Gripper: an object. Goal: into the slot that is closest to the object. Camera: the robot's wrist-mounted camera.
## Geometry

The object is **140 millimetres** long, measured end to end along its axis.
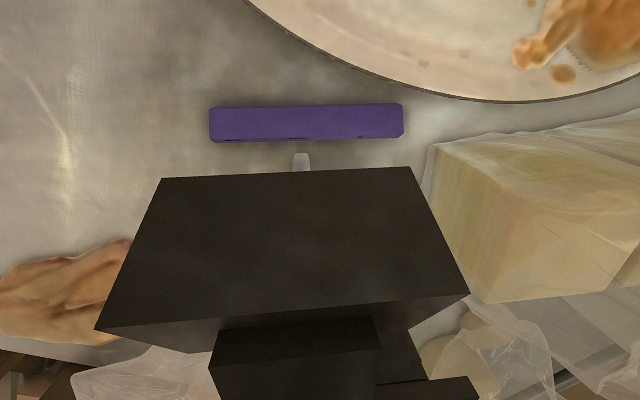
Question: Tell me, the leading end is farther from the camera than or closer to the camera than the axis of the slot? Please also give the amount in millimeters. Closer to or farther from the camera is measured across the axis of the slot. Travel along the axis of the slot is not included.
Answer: Can't tell exactly from this view: probably between 8.0 mm closer and 2.0 mm farther. A closer look or another angle would help.
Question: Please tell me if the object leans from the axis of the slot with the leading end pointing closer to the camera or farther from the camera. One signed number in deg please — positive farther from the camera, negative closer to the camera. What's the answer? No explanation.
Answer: -14.7
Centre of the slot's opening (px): [297, 138]
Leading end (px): [301, 153]
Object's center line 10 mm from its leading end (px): [301, 168]
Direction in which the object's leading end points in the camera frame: [-0.01, -0.97, -0.22]
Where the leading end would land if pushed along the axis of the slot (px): [300, 136]
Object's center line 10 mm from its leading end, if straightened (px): [301, 168]
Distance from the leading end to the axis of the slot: 3.9 mm
